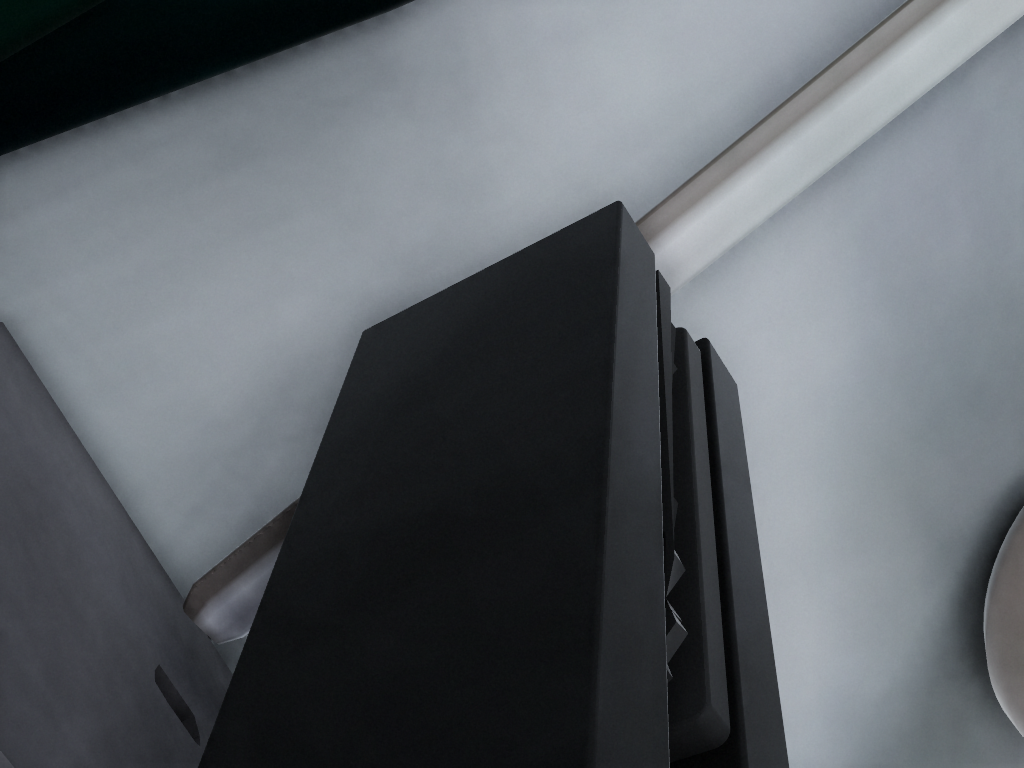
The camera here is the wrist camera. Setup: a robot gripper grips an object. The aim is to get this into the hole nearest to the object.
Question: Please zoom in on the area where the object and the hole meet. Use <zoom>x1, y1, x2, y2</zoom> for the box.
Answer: <zoom>10, 398, 380, 768</zoom>
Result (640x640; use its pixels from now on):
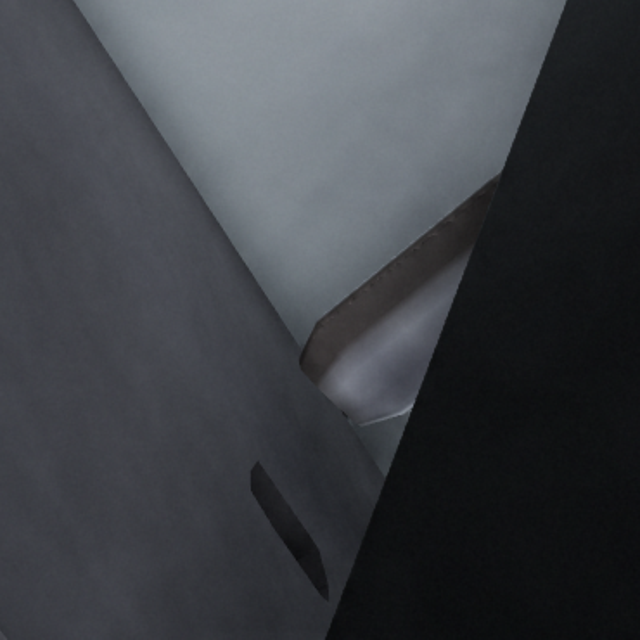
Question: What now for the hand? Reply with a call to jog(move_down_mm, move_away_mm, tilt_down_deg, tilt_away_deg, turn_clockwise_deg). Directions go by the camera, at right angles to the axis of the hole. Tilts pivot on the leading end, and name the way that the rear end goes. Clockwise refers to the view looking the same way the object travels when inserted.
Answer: jog(6.2, 4.1, 13, 2, 0)
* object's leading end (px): (328, 386)
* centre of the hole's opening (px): (289, 528)
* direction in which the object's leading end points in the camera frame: [-0.78, 0.63, -0.07]
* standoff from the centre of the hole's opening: 6 mm
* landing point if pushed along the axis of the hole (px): (225, 437)
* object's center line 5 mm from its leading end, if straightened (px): (410, 346)
